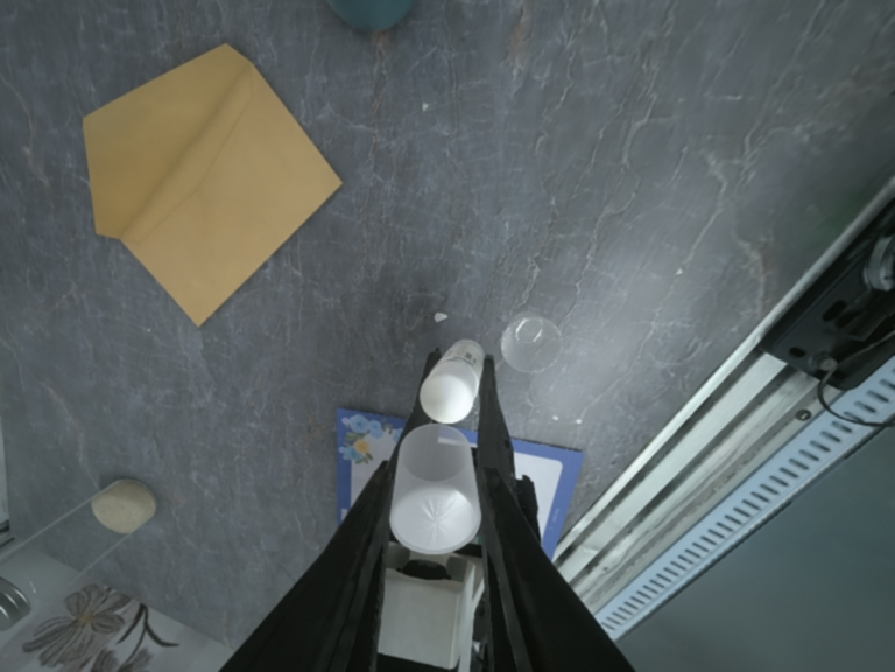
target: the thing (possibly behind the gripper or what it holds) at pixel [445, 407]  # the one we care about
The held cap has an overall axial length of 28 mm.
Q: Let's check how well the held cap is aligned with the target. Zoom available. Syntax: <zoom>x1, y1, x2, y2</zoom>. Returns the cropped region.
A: <zoom>360, 370, 540, 550</zoom>
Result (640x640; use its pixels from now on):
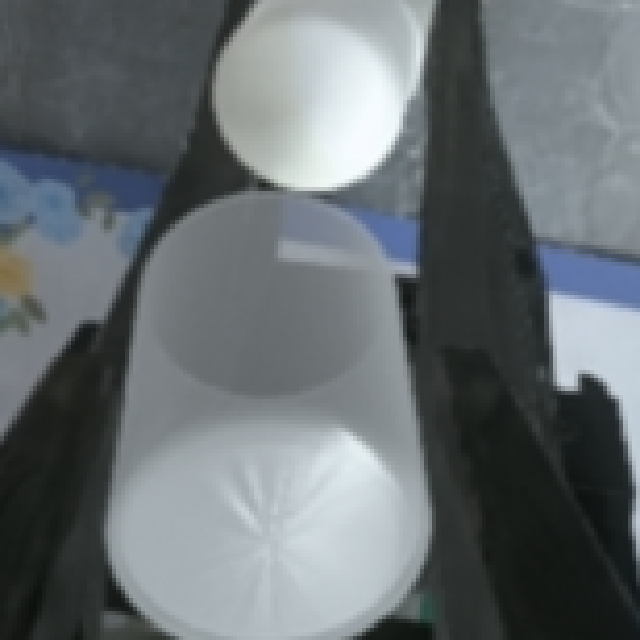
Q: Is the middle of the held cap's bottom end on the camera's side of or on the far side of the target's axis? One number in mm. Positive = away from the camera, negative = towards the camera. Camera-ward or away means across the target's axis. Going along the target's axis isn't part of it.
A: 5.2
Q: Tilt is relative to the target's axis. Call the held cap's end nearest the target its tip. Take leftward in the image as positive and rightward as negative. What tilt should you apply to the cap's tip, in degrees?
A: -11°
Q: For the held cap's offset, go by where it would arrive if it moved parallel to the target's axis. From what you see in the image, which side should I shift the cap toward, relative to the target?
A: The left
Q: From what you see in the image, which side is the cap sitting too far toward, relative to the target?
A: The right
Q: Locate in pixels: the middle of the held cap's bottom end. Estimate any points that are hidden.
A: (268, 300)
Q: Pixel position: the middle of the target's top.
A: (304, 132)
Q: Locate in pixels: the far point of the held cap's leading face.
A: (238, 400)
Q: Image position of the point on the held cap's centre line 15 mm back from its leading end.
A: (268, 416)
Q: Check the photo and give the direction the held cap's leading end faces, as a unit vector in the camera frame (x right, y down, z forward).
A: [-0.04, -0.32, 0.95]
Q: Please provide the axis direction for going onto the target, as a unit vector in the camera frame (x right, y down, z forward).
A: [0.16, -0.31, 0.94]
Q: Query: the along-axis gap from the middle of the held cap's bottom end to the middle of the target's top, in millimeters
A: 22.8
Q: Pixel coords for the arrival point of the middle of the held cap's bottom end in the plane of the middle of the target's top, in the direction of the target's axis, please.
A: (305, 173)
